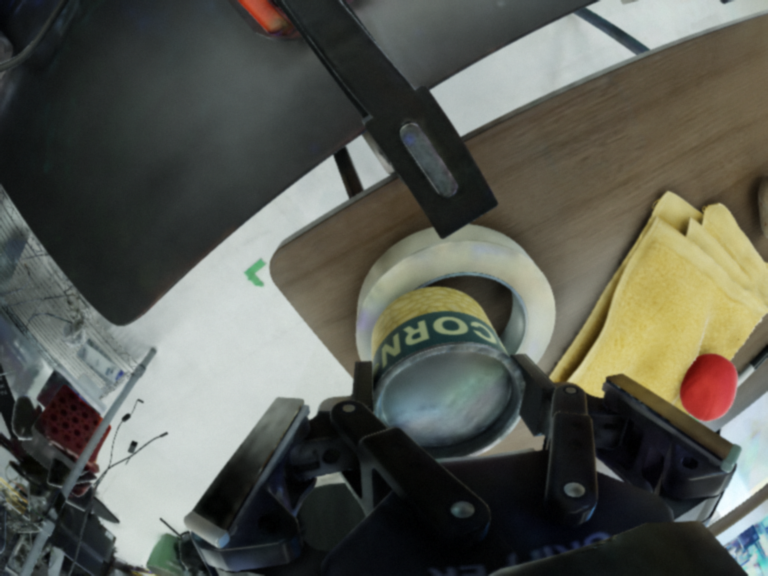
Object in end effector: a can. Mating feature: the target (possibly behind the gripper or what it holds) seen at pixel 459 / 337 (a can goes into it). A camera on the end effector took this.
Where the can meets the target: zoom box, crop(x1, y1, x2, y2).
crop(270, 170, 620, 520)
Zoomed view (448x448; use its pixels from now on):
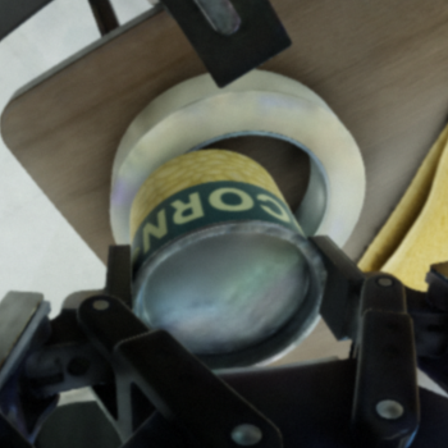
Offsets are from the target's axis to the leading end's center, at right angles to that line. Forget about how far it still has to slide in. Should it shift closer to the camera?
No
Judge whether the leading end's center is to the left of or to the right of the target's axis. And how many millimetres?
Left, 15.2 mm
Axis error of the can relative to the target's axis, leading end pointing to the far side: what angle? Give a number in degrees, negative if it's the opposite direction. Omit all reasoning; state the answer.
4
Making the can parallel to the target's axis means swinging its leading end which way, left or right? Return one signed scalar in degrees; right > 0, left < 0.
2
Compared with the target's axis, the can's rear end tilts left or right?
Right
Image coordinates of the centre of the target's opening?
(242, 214)
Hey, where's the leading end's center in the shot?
(206, 219)
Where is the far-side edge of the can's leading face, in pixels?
(223, 275)
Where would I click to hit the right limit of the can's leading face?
(280, 197)
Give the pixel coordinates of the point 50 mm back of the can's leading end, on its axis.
(227, 298)
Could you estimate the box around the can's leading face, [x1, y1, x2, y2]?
[129, 148, 280, 279]
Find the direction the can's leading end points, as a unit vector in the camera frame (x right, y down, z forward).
[-0.03, -0.40, 0.92]
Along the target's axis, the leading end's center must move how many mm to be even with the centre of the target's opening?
4.8 mm
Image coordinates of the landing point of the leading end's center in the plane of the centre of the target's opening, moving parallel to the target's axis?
(205, 212)
